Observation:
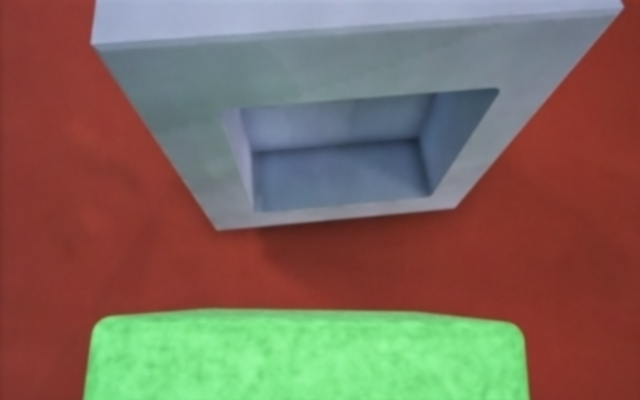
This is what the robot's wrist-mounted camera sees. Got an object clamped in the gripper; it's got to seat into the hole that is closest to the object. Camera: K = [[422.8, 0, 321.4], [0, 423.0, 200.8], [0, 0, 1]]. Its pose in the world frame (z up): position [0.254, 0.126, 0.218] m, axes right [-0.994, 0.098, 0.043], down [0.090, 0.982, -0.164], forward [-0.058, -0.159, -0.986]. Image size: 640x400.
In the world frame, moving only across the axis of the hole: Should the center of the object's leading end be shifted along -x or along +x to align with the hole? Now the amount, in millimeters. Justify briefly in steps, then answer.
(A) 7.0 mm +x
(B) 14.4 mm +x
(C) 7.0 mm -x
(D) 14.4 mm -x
Move right ≈ 12.9 mm, along [-1.00, -0.02, 0.08]
Move to the far side ≈ 16.3 mm, along [-0.09, 0.22, -0.97]
x: 12.9 × -1.0 + 16.3 × -0.09 = -14.4 mm
So: D
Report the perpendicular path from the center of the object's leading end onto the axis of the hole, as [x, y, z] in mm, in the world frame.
[-14.2, 3.4, -14.8]
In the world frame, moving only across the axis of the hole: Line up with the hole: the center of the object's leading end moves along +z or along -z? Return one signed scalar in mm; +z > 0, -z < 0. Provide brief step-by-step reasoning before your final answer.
Move right ≈ 12.9 mm, along [-1.00, -0.02, 0.08]
Move to the far side ≈ 16.3 mm, along [-0.09, 0.22, -0.97]
z: 12.9 × 0.08 + 16.3 × -0.97 = -14.8 mm
So: -14.8
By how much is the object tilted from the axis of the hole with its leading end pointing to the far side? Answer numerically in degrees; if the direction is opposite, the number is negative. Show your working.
If it were straight, the object would be seen about 83° from end-on
It's seen about 92° from end-on
Its rear end leans 92 - 83 = 9° to the far side, so its leading end points to the near side
So: -9
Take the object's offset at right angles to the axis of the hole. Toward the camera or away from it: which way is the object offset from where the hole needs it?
Toward
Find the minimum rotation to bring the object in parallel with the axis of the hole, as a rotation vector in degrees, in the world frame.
[9, -1, 7]
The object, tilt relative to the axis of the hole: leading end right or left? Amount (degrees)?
7° right
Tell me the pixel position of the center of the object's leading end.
(311, 313)
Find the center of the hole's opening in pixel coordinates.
(350, 164)
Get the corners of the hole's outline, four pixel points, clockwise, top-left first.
(215, 109), (503, 86), (430, 197), (254, 213)
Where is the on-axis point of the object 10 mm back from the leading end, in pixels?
(310, 368)
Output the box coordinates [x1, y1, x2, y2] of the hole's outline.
[215, 86, 503, 213]
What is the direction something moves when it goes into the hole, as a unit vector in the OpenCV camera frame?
[-0.11, -0.92, 0.37]
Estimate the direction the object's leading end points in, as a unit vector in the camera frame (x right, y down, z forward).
[0.01, -0.97, 0.23]
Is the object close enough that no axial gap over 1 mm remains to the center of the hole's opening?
No
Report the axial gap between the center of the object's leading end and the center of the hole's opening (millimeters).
39.1
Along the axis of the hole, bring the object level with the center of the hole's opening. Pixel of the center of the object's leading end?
(294, 139)
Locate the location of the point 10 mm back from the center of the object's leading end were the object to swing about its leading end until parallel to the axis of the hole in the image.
(316, 368)
